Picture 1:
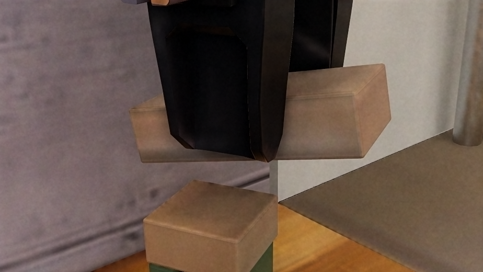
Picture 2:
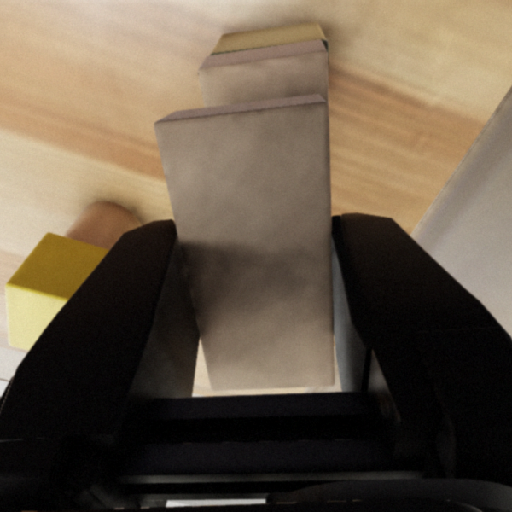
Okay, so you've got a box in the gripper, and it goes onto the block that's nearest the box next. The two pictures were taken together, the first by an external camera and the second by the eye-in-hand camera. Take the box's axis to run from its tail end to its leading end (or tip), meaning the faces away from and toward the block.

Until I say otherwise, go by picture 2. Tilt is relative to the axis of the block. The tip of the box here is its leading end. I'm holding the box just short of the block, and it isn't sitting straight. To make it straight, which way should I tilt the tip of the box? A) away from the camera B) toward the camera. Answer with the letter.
B
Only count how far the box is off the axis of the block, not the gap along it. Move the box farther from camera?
No
